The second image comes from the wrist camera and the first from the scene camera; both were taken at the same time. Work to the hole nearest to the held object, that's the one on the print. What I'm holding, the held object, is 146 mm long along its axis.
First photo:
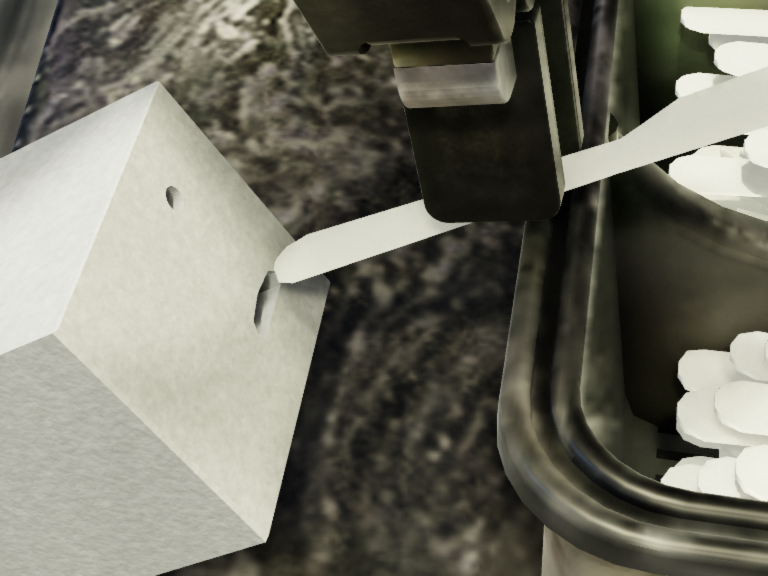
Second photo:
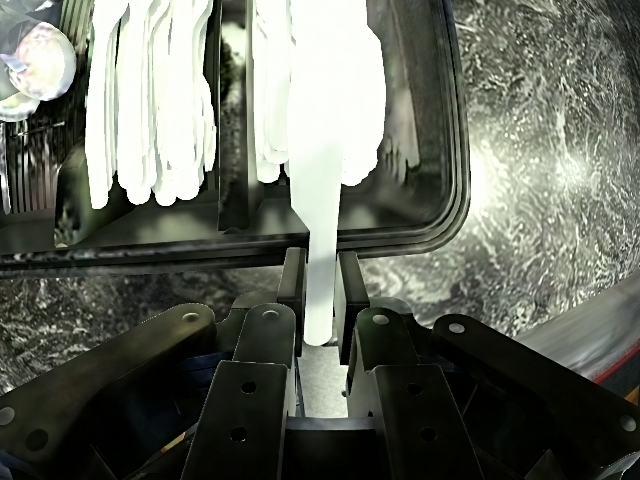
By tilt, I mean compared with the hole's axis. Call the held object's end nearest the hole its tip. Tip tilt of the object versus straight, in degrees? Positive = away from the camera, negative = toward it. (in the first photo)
-2°
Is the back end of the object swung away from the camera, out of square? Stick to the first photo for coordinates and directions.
Yes
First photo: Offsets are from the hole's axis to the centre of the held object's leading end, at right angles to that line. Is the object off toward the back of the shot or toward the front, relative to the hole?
Toward the back
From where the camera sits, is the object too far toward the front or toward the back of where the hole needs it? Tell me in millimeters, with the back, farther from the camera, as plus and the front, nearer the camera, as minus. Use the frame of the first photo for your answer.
+7 mm
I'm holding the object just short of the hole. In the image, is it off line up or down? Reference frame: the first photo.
up
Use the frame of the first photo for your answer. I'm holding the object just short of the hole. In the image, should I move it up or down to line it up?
down
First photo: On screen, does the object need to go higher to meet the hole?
No
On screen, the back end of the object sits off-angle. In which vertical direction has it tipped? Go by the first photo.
Down
